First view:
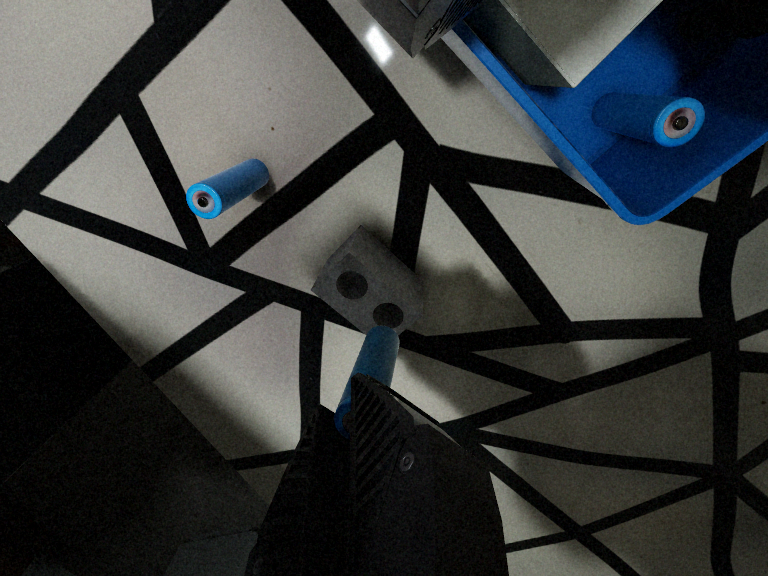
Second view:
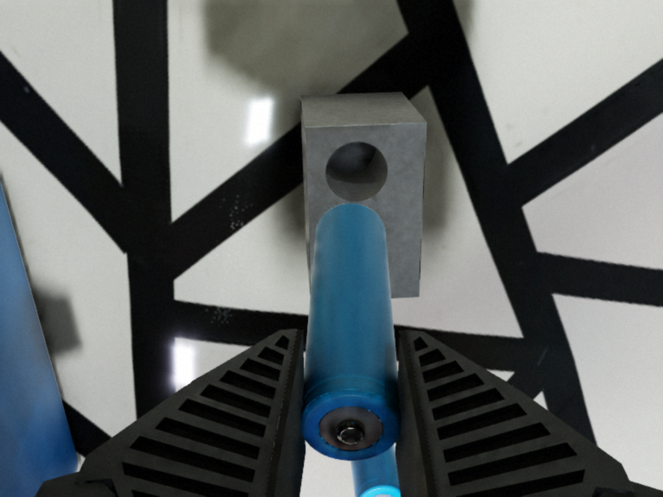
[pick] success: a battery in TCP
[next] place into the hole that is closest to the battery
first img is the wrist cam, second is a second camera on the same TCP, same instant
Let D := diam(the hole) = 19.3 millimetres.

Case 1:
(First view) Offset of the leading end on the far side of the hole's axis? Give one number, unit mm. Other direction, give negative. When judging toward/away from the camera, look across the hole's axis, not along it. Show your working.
The first view: leading end at (382, 340), hole at (388, 316)
The second view: leading end at (350, 232), hole at (356, 172)
Let g be the gap along the axis, d the offset away from the first view's camera, and s the offset to the right in the first view
s ≈ -0.9 mm
In the first view it looks 13.4 mm out along the axis: 0.55 g + 0.83 d = 13.4
In the second view it looks -6.6 mm across the axis (right is positive): 0.95 d - 0.31 s = -6.6
Solving: g = 35.3 mm, d = -7.2 mm
=> -7.2
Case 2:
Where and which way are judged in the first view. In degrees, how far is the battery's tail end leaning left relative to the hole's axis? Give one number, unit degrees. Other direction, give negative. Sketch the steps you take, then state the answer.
Leading end at (382, 340)
30 mm back along its center line: (373, 370)
If it were straight, that would be at (376, 379)
The difference has a component of 3.9 px left
At about 2.16 px/mm, that's 3.9 / 2.16 = 1.8 mm
Its tail end leans asin(1.8 / 30) = 3° that way, so its leading end points right
=> 3
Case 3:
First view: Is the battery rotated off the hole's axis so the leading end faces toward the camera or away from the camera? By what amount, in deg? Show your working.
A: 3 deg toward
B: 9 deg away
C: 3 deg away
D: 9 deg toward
Leading end at (382, 340)
30 mm back along its center line: (373, 370)
If it were straight, that would be at (376, 379)
The difference has a component of 7.9 px toward the camera
At about 1.64 px/mm, that's 7.9 / 1.64 = 4.8 mm
Its tail end leans asin(4.8 / 30) = 9° that way, so its leading end points away from the camera
=> B
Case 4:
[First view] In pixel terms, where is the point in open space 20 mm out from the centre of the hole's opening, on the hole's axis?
(385, 335)
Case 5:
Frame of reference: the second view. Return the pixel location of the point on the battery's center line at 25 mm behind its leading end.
(350, 289)
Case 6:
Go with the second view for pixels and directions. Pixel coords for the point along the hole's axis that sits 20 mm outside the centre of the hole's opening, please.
(364, 194)
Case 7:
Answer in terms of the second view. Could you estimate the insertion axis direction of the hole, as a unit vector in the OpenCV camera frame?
[-0.07, -0.42, 0.91]
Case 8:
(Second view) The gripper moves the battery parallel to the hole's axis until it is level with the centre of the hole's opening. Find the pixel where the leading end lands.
(339, 187)
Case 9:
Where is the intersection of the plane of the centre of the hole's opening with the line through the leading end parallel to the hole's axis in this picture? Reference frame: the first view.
(388, 306)
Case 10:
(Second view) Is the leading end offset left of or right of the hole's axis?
left
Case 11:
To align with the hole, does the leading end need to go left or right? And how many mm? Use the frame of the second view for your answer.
right, 6.5 mm
